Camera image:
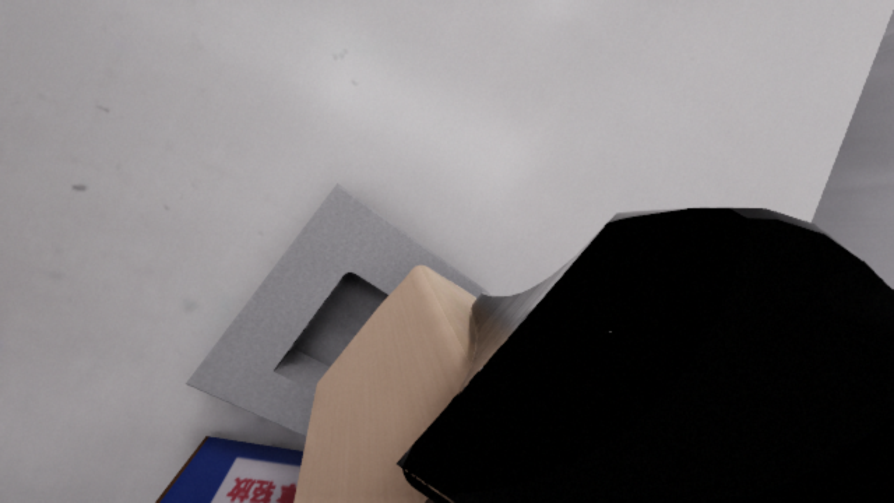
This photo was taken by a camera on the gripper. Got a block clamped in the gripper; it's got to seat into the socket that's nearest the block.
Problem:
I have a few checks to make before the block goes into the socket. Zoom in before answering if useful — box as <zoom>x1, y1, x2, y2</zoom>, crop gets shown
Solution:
<zoom>240, 0, 730, 490</zoom>
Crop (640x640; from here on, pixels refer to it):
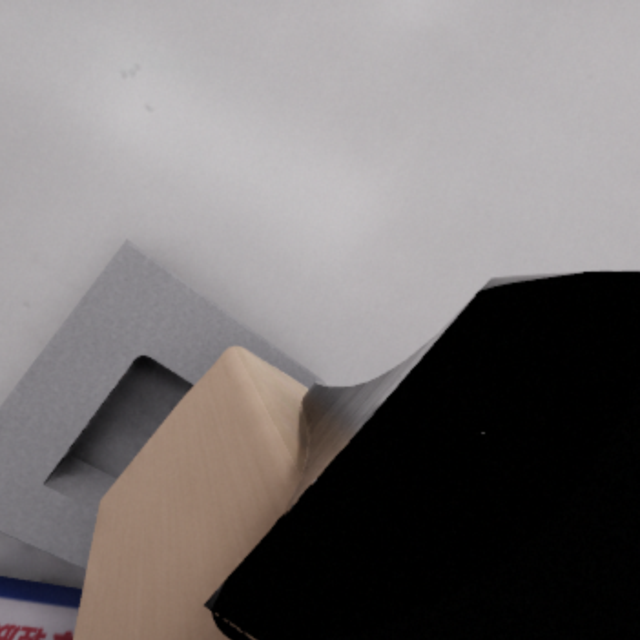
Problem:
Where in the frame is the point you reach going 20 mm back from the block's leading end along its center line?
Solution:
x=262, y=514
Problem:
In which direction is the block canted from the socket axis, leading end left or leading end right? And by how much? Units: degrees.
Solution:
Left, 4°
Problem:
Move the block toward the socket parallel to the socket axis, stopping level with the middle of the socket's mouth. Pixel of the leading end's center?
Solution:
x=231, y=419
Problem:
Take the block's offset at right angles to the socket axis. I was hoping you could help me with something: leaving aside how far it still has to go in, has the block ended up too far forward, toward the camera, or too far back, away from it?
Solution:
forward
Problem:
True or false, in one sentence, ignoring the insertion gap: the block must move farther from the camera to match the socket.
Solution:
True, it must move farther from the camera.
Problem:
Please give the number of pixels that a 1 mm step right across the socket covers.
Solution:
2.7
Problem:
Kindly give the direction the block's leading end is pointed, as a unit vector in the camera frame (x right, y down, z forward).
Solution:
[-0.30, -0.34, 0.89]
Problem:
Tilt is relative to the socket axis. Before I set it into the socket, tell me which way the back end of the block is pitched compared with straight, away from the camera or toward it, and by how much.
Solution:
Away from the camera by 15°
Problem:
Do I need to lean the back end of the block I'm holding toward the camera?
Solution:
Yes.
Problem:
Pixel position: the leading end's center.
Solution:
x=244, y=459
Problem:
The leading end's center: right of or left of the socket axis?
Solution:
Right
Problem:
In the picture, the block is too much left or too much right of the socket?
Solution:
Too much right
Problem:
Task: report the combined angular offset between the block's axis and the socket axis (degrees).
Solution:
15°
